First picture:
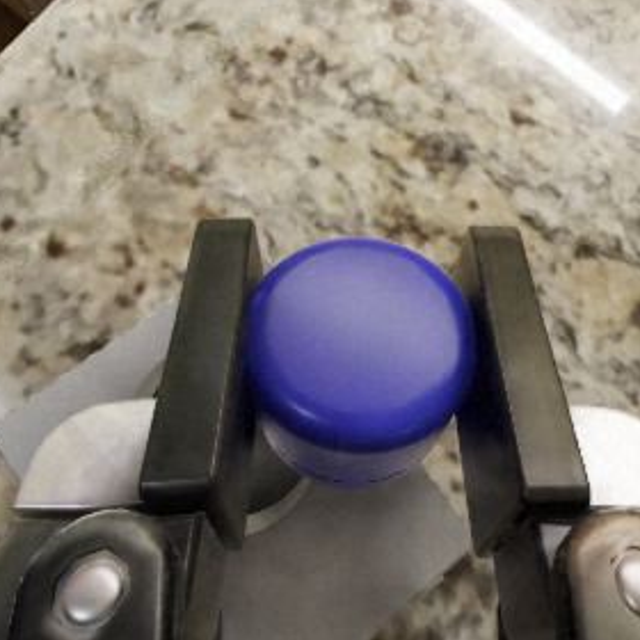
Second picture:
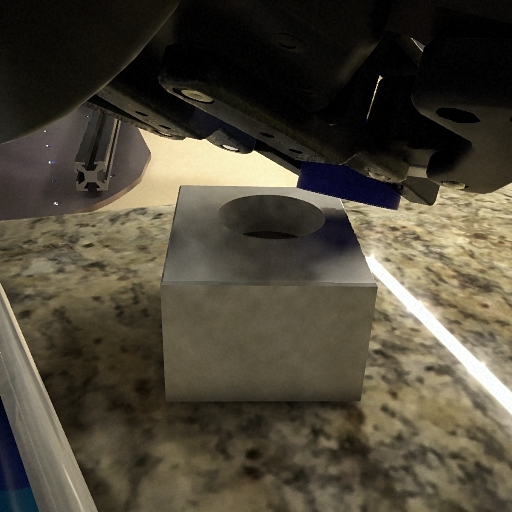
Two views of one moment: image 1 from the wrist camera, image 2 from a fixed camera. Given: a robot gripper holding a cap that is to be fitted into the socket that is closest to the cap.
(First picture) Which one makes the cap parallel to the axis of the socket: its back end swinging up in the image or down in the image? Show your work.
Leading end at (352, 390)
20 mm back along its center line: (360, 330)
If it were straight, that would be at (369, 395)
The difference has a component of 65.7 px up in the image
At about 8.21 px/mm, that's 65.7 / 8.21 = 8.0 mm
Its back end leans asin(8.0 / 20) = 24° that way, so its leading end points down in the image
So: down

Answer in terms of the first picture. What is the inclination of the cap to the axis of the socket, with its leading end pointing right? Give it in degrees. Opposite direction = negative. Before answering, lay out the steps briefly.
Leading end at (352, 390)
20 mm back along its center line: (360, 330)
If it were straight, that would be at (369, 395)
The difference has a component of 7.6 px left
At about 8.07 px/mm, that's 7.6 / 8.07 = 0.9 mm
Its back end leans asin(0.9 / 20) = 3° that way, so its leading end points right
So: 3

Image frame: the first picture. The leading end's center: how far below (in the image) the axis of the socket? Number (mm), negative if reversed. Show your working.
Leading end at (352, 390), socket at (224, 435)
Gap along the axis ≈ 8.3 mm
Pushed straight in, it lands at (347, 388)
Its miss has a component of 45.6 px up in the image
Scale that way ≈ 6.04 px/mm
Offset = 45.6 / 6.04 = 7.5 mm
So: -7.5
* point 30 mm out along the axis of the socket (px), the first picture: (188, 466)
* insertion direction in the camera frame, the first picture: [-0.10, 0.15, 0.98]
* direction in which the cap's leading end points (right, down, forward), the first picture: [-0.05, 0.54, 0.84]
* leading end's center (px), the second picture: (346, 199)
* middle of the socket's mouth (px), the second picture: (271, 215)
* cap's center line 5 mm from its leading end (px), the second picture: (350, 182)
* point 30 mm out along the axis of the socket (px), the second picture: (276, 117)
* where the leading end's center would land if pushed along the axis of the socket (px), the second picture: (343, 225)

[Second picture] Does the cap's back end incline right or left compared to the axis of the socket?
right
